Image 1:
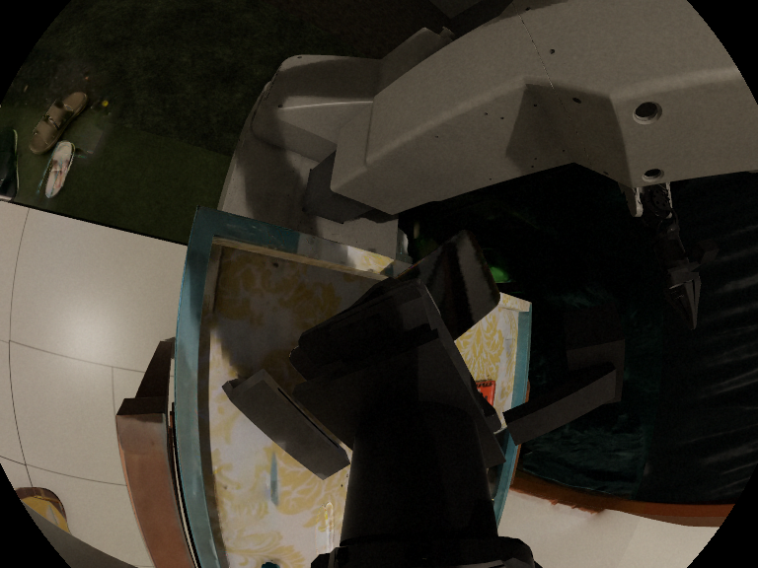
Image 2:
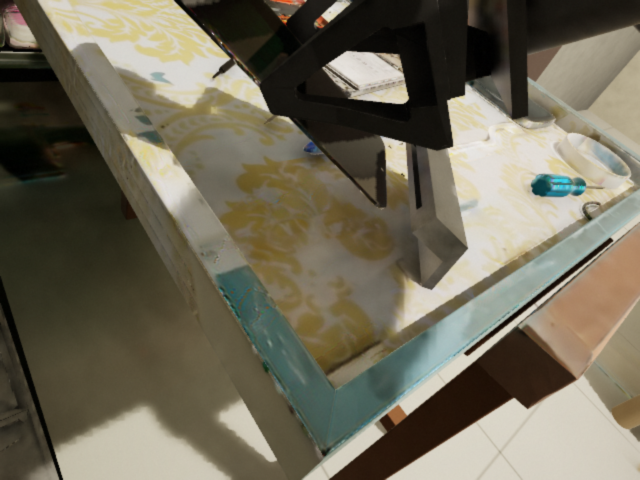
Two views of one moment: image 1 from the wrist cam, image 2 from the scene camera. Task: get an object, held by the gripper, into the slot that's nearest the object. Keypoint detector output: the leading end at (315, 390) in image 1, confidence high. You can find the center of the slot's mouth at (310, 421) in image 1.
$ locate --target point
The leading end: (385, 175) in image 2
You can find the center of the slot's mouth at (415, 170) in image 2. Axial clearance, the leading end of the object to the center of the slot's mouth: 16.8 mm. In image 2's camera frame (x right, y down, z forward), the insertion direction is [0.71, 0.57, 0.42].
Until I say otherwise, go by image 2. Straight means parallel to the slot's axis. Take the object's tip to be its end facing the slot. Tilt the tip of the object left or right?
Right

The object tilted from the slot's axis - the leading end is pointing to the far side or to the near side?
far side

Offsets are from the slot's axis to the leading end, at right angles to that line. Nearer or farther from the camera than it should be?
nearer

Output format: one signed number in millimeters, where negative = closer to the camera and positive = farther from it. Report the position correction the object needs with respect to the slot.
9.0

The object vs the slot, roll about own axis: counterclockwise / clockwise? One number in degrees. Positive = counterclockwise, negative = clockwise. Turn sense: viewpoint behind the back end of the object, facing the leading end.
0
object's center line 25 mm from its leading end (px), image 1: (342, 372)
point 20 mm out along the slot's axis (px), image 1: (331, 407)
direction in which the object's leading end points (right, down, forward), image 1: [-0.81, 0.57, -0.10]
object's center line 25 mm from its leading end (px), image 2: (359, 146)
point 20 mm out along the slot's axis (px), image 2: (395, 149)
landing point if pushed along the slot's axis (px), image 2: (403, 192)
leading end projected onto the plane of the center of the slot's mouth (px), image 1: (297, 402)

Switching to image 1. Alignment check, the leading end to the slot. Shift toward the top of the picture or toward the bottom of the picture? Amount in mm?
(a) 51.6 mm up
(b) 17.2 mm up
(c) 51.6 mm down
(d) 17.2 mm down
d
